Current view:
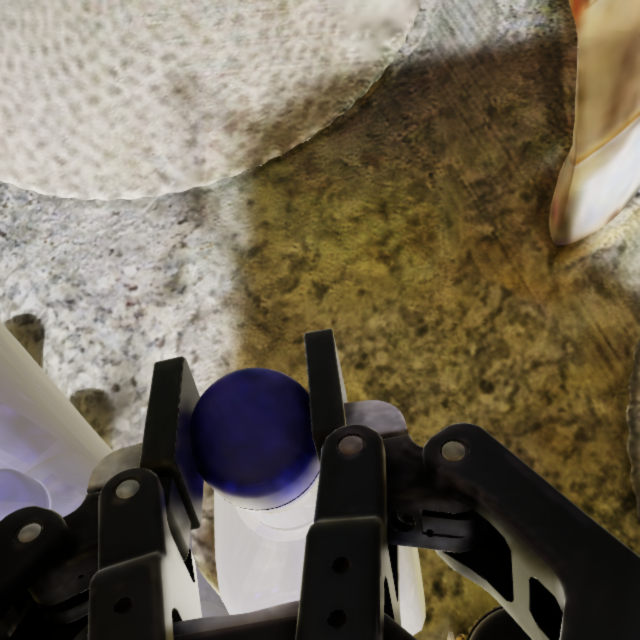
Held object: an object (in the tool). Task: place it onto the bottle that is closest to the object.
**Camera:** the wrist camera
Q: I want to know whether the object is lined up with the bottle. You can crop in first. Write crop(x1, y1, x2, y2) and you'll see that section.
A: crop(120, 360, 360, 600)
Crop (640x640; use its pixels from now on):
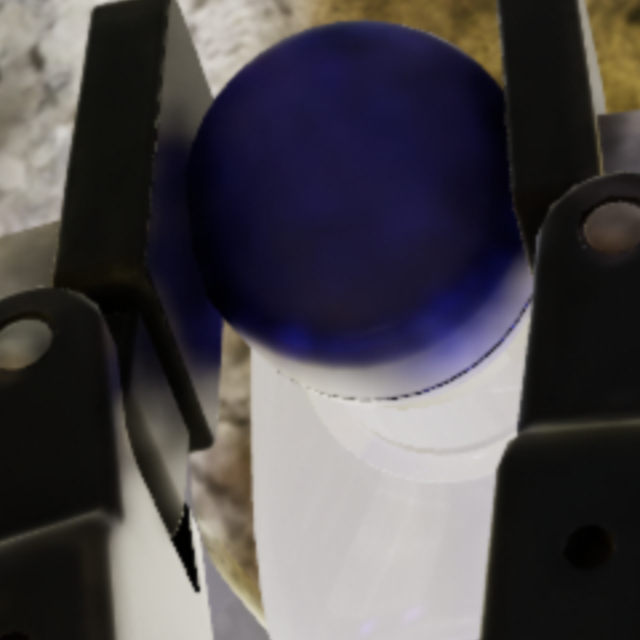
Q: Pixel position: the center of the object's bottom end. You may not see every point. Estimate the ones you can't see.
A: [387, 236]
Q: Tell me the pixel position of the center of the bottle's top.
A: [411, 268]
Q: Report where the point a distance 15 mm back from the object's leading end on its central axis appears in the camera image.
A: [356, 195]
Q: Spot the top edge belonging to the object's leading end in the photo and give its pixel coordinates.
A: [391, 76]
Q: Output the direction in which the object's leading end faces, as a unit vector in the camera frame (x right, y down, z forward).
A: [0.11, 0.40, 0.91]
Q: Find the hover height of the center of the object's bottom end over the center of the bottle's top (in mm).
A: 5.0
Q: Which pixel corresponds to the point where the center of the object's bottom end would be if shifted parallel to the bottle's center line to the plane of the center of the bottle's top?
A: [399, 252]
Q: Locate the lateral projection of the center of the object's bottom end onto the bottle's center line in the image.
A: [400, 253]
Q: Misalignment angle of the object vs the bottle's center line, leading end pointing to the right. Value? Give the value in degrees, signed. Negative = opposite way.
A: -2
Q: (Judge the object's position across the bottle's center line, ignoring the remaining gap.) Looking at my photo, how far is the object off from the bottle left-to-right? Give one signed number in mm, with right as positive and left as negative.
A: -1.2 mm
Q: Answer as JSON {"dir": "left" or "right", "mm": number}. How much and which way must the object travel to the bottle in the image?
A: {"dir": "right", "mm": 1.2}
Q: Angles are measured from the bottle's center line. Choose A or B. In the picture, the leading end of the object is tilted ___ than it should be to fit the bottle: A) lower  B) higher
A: B
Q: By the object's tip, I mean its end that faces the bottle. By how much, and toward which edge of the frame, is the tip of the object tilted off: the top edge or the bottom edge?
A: 3° toward the top edge
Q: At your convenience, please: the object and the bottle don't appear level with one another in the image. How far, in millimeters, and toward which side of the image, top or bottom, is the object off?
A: Toward the top, 1.7 mm
